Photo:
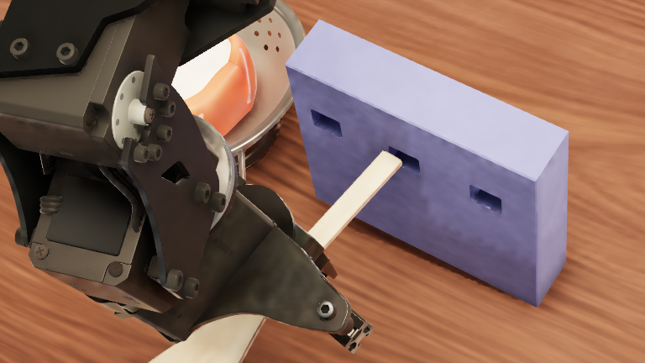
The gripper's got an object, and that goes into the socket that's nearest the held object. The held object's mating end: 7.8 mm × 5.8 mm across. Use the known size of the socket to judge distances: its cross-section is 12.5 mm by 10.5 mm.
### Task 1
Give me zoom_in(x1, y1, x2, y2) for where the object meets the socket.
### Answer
zoom_in(290, 110, 430, 250)
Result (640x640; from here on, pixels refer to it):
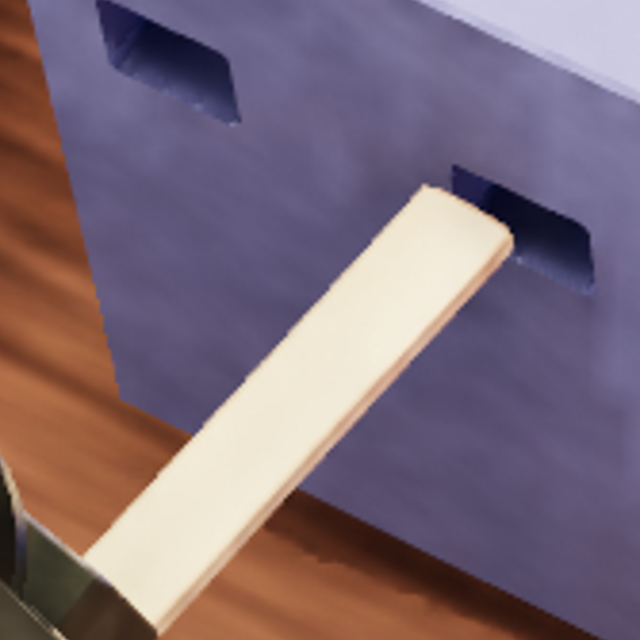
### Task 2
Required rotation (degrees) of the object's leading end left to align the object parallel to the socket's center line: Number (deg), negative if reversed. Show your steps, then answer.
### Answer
Leading end at [476, 211]
30 mm back along its center line: [216, 500]
If it were straight, that would be at [264, 509]
The difference has a component of 45.1 px left
At about 13.39 px/mm, that's 45.1 / 13.39 = 3.4 mm
Its rear end leans asin(3.4 / 30) = 7° that way, so its leading end points right
Answer: +7
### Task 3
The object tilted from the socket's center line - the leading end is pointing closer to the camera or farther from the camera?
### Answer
Closer
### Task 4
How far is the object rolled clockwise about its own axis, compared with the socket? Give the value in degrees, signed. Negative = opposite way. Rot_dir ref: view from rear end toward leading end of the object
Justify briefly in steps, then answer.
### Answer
Across its leading end, its midline runs from [439, 180] to [513, 242]
Matched to the socket, that would run from [440, 185] to [513, 237]
So it's rolled about 15° clockwise
Answer: +15
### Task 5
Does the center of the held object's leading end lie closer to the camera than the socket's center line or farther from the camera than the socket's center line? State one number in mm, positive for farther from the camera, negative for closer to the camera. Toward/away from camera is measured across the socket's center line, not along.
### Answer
-2.6
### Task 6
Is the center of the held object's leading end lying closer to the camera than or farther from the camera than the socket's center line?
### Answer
Closer
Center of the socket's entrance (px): [523, 231]
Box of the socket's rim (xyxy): [448, 160, 597, 301]
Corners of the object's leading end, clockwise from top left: [440, 169], [515, 232], [512, 252], [438, 191]
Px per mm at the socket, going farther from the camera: 5.6
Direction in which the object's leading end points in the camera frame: [0.66, -0.73, 0.20]
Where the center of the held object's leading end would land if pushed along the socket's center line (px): [491, 190]
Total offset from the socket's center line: 4.6 mm
